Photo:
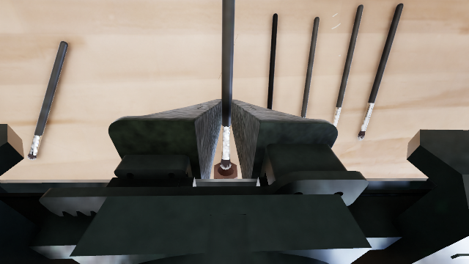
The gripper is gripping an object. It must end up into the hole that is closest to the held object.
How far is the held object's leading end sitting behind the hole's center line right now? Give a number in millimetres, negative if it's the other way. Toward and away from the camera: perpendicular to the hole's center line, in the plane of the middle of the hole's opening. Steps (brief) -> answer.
Leading end at [225, 169], hole at [225, 170]
Gap along the axis ≈ 2.0 mm
Pushed straight in, it lands at [225, 170]
Its miss has a component of 0.5 px away from the viewer
Scale that way ≈ 0.88 px/mm
Offset = 0.5 / 0.88 = 0.6 mm
Answer: 0.6

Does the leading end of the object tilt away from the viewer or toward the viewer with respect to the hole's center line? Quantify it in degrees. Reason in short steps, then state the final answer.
If it were straight, the object would be seen about 32° from end-on
It's seen about 41° from end-on
Its tail end leans 41 - 32 = 9° away from the viewer, so its leading end points toward the viewer
Answer: toward, 9°

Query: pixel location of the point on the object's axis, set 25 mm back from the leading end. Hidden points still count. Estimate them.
[226, 150]

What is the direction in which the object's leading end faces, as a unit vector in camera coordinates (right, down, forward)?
[-0.04, 0.81, 0.59]

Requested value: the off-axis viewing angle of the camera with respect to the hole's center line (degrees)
31°
